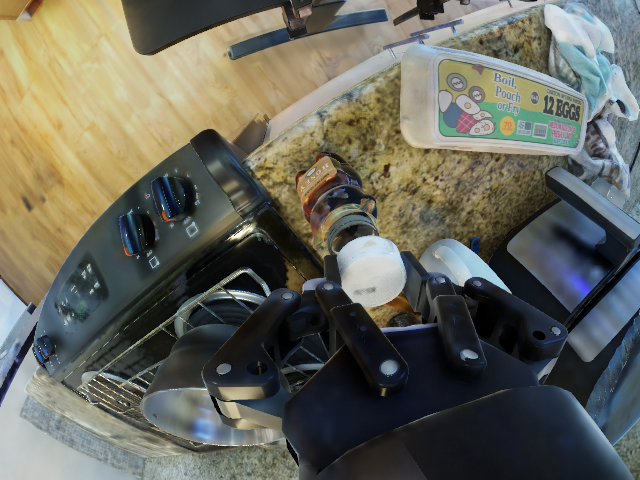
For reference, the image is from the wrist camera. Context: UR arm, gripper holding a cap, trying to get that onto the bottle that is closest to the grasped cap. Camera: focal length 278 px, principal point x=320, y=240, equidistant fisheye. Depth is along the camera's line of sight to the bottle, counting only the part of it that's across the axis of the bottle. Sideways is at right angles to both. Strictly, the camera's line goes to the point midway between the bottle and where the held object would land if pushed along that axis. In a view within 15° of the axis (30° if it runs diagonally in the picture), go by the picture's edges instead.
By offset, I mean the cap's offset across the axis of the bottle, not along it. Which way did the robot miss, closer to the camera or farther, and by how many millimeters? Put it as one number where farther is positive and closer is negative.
+7.7 mm
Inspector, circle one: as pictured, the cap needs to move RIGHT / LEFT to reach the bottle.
Left
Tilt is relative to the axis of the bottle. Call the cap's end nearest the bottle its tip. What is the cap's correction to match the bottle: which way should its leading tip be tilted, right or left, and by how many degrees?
Left, 7 degrees
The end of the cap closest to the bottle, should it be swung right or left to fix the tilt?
It should be swung left.
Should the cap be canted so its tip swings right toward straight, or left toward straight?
Left
